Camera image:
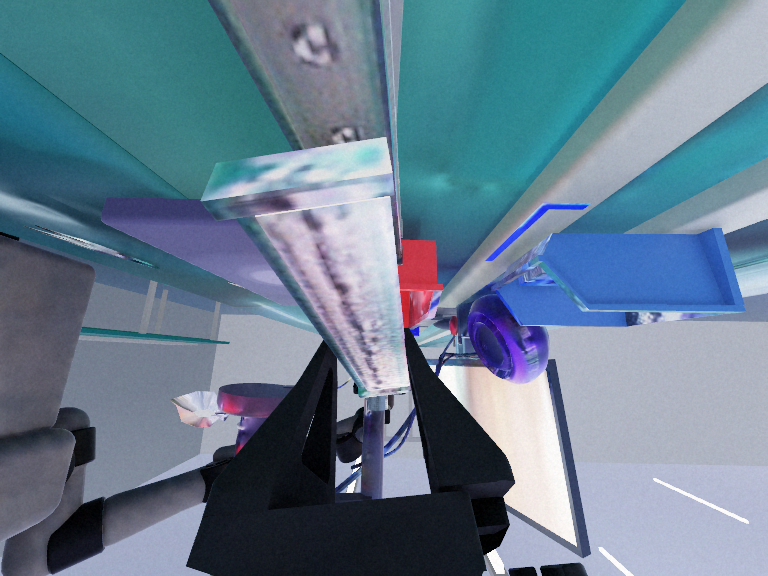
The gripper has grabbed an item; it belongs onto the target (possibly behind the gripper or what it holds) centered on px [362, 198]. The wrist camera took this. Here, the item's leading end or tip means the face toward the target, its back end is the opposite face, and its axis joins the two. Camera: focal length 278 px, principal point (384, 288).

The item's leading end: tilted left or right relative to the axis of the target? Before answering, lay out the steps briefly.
Leading end at (364, 325)
10 mm back along its center line: (366, 343)
If it were straight, that would be at (364, 345)
The difference has a component of 1.6 px right
At about 2.04 px/mm, that's 1.6 / 2.04 = 0.8 mm
Its back end leans asin(0.8 / 10) = 5° that way, so its leading end points left
Final answer: Left
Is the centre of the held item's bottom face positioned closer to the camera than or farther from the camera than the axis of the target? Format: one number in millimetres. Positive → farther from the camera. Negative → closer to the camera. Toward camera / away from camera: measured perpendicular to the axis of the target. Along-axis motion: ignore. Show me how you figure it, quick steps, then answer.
Leading end at (364, 325), target at (362, 198)
Gap along the axis ≈ 56.8 mm
Pushed straight on, it lands at (368, 222)
Its miss has a component of 23.7 px farther from the camera
Scale that way ≈ 0.99 px/mm
Offset = 23.7 / 0.99 = 23.9 mm
Final answer: 23.9
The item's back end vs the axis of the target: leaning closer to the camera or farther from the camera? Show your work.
If it were straight, the item would be seen about 84° from end-on
It's seen about 64° from end-on
Its back end leans 84 - 64 = 20° closer to the camera, so its leading end points farther from the camera
Final answer: Closer
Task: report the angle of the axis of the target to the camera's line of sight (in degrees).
58
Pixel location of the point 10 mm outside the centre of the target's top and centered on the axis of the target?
(361, 217)
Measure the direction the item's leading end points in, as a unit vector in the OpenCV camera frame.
[-0.09, -0.83, 0.55]
